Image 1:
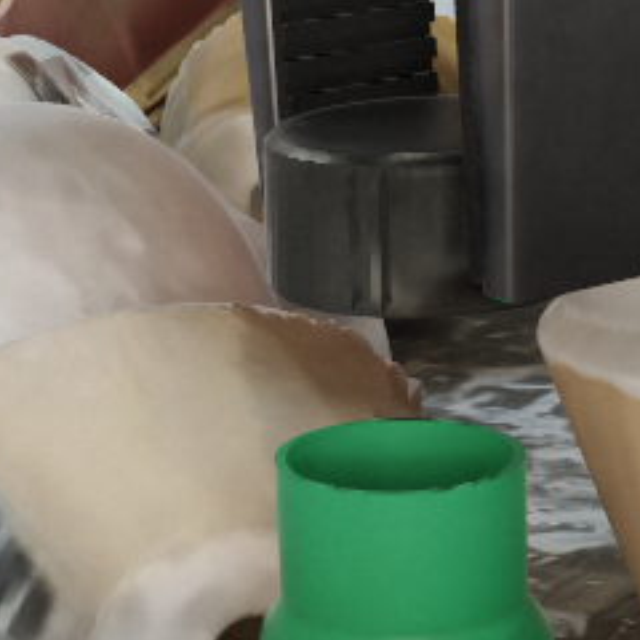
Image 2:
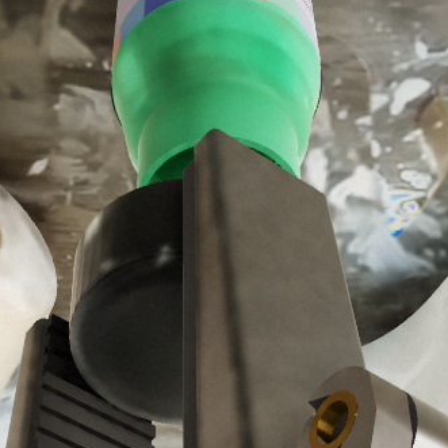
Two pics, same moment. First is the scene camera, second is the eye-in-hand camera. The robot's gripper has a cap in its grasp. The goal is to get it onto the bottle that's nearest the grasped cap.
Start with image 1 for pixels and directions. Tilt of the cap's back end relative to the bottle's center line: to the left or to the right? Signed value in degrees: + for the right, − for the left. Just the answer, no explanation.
0
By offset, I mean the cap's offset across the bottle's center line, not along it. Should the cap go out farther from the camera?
No
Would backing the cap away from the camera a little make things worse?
Yes
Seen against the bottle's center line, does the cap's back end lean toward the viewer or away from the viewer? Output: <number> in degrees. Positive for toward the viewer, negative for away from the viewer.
0
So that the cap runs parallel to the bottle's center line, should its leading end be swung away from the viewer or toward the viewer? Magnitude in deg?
0 deg
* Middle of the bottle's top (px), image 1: (399,454)
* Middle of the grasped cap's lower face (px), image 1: (427,276)
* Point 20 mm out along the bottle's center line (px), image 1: (393,281)
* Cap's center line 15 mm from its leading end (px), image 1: (422,144)
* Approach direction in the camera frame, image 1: [0.07, 0.97, 0.25]
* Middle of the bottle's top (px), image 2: (219,206)
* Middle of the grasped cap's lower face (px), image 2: (188,270)
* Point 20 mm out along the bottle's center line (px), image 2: (221,283)
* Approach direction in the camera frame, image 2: [0.04, -0.66, 0.75]
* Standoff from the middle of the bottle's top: 19.4 mm
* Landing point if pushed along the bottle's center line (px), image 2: (188,196)
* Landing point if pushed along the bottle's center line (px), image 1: (432,442)
